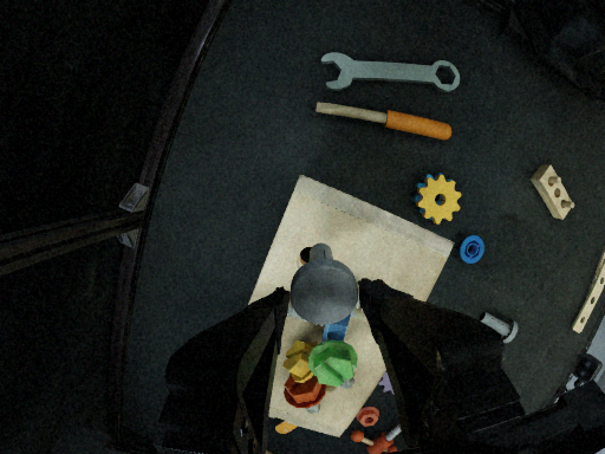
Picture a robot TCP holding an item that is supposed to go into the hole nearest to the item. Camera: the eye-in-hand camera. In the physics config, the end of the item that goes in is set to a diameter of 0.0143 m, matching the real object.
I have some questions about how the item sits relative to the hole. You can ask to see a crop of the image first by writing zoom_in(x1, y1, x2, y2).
zoom_in(270, 200, 390, 320)
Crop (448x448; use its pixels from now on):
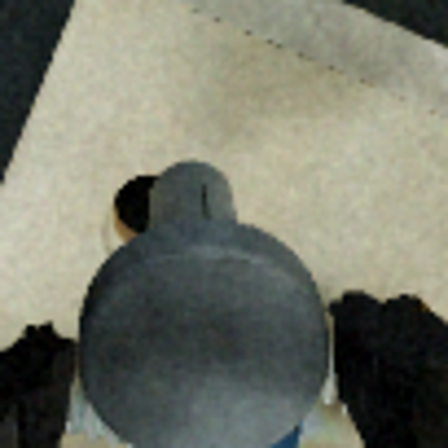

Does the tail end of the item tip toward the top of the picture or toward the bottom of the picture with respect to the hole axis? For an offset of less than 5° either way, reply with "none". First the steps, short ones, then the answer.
Leading end at (191, 197)
50 mm back along its center line: (203, 346)
If it were straight, that would be at (200, 289)
The difference has a component of 58.5 px toward the bottom of the picture
At about 7.3 px/mm, that's 58.5 / 7.3 = 8.0 mm
Its tail end leans asin(8.0 / 50) = 9° that way, so its leading end points toward the top of the picture
Answer: down

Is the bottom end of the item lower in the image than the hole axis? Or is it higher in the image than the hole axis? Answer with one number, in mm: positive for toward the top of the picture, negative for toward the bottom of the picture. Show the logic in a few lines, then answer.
Leading end at (191, 197), hole at (151, 213)
Gap along the axis ≈ 23.0 mm
Pushed straight in, it lands at (188, 169)
Its miss has a component of 44.5 px toward the top of the picture
Scale that way ≈ 5.13 px/mm
Offset = 44.5 / 5.13 = 8.7 mm
Answer: +8.7
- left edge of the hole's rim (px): (110, 213)
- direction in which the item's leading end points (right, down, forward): [0.02, -0.31, 0.95]
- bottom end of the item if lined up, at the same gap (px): (149, 246)
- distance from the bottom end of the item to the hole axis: 11.1 mm
